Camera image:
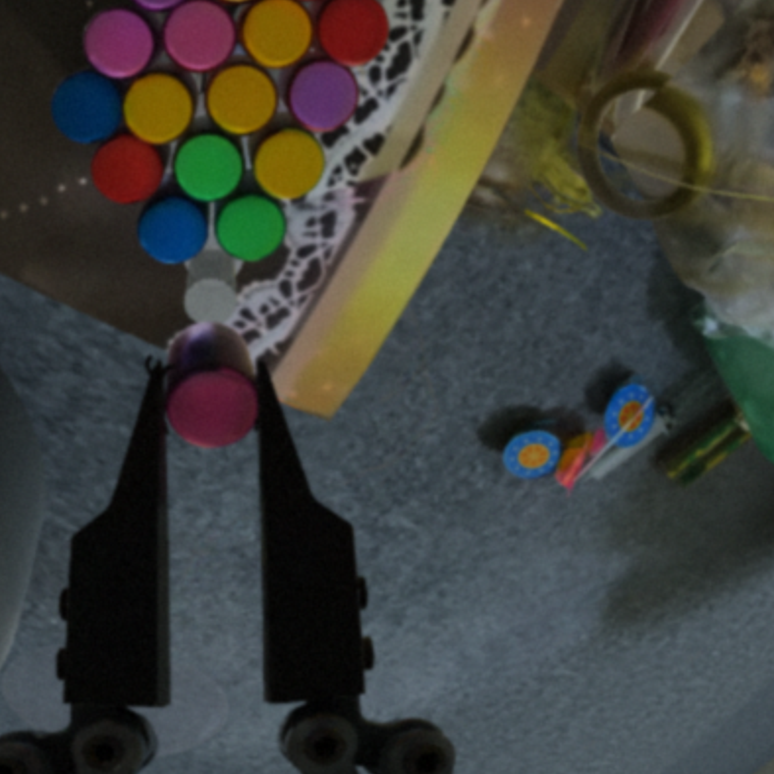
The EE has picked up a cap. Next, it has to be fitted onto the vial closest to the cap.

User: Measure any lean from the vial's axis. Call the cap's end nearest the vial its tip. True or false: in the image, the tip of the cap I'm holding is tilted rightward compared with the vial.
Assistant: False
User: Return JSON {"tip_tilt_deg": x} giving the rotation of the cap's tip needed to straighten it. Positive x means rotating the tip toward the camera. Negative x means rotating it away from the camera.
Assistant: {"tip_tilt_deg": 6.4}
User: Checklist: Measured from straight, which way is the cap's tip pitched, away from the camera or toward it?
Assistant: The tip is pitched 6.4° away from the camera.
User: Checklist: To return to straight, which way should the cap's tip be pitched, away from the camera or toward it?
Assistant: The tip should be pitched 6.4° toward the camera.
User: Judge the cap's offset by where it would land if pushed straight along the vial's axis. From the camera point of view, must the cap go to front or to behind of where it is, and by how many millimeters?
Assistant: To front, 2 mm
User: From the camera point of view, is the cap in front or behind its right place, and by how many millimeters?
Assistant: Behind, 2 mm
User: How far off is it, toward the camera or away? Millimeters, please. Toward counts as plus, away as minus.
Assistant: -2 mm
